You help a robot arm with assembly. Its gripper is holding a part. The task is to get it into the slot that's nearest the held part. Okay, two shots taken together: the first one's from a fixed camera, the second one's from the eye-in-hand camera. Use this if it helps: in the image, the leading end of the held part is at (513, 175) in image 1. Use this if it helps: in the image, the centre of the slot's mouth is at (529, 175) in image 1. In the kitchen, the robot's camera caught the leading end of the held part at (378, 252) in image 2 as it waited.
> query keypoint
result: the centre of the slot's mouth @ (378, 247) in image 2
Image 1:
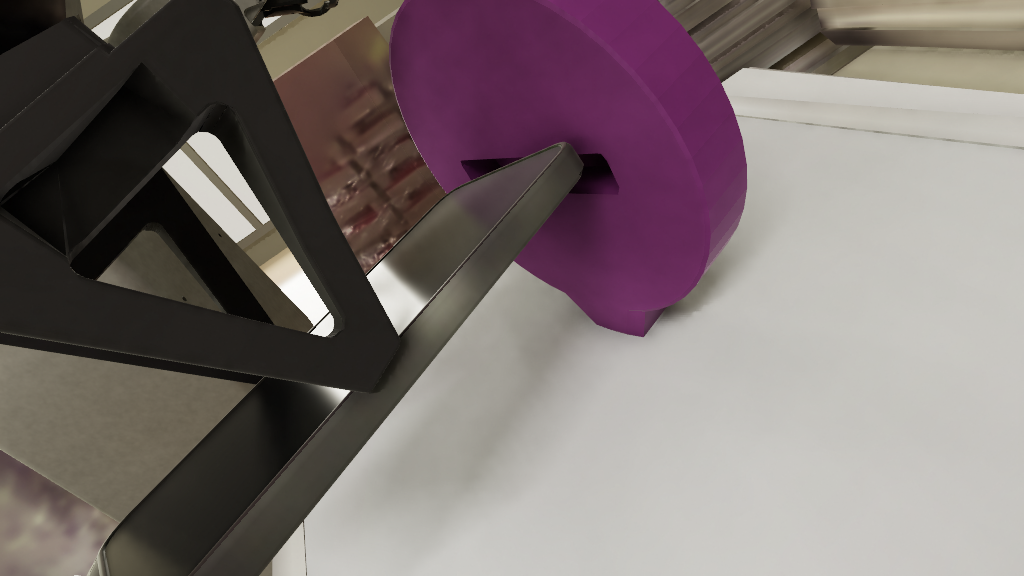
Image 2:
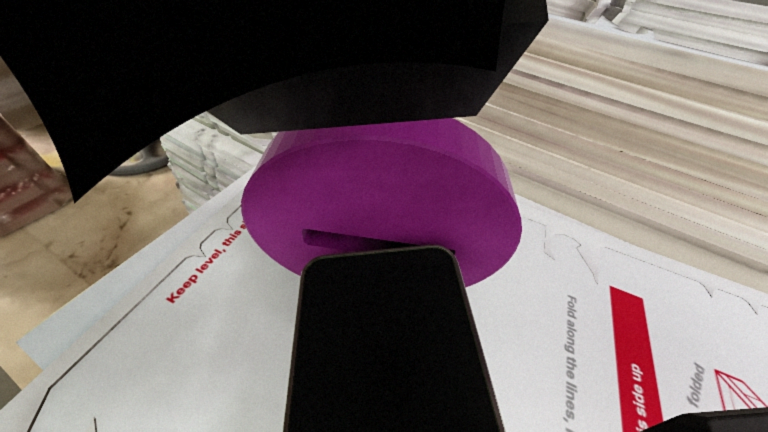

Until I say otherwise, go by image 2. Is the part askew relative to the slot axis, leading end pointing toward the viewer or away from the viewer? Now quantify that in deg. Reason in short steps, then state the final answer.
If it were straight, the part would be seen about 60° from end-on
It's seen about 59° from end-on
Its rear end leans 60 - 59 = 1° toward the viewer, so its leading end points away from the viewer
Answer: 1° away

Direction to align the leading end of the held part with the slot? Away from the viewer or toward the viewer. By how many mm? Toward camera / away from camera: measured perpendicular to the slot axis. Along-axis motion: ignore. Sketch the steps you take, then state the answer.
Image 2: leading end at (378, 252), slot at (378, 247)
Image 1: leading end at (513, 175), slot at (529, 175)
Let g be the gap along the axis, d the offset away from image 2's camera, and s the offset to the right in image 2
s ≈ 0.2 mm
In image 2 it looks 3.0 mm out along the axis: 0.85 g + 0.52 d = 3.0
In image 1 it looks -4.3 mm across the axis (down is positive): 0.92 d + 0.39 s = -4.3
Solving: g = 6.4 mm, d = -4.8 mm
Answer: 4.8 mm away

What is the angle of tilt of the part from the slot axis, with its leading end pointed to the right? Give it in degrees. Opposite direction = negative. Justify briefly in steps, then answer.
Leading end at (378, 252)
50 mm back along its center line: (386, 353)
If it were straight, that would be at (366, 353)
The difference has a component of 19.4 px to the right
At about 2.33 px/mm, that's 19.4 / 2.33 = 8.3 mm
Its rear end leans asin(8.3 / 50) = 10° that way, so its leading end points to the left
Answer: -10

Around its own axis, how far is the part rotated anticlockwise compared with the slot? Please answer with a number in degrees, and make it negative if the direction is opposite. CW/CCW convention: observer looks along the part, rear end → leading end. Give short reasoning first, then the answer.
Across its leading end, its midline runs from (316, 258) to (439, 246)
Matched to the slot, that would run from (314, 253) to (437, 252)
So it's rolled about 10° anticlockwise
Answer: 10

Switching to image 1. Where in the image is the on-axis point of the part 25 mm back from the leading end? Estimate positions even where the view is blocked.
(476, 216)

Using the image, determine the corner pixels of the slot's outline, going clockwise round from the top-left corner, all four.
(458, 160), (603, 153), (622, 194), (478, 191)

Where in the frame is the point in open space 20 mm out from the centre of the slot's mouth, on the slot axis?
(496, 208)

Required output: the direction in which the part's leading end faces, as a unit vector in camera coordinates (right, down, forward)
[0.53, -0.68, 0.50]

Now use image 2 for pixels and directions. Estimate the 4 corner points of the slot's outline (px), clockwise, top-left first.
(301, 228), (457, 250), (447, 264), (304, 244)

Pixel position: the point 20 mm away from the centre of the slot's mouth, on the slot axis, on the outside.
(374, 280)

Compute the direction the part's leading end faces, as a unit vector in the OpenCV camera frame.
[-0.08, -0.78, 0.62]

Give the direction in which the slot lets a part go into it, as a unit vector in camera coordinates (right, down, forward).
[0.09, -0.78, 0.62]

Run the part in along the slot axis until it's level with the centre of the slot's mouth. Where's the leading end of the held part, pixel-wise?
(379, 242)

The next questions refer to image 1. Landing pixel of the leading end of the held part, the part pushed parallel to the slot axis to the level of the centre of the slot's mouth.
(524, 165)

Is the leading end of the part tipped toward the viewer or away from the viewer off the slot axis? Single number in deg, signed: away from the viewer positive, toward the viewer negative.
9
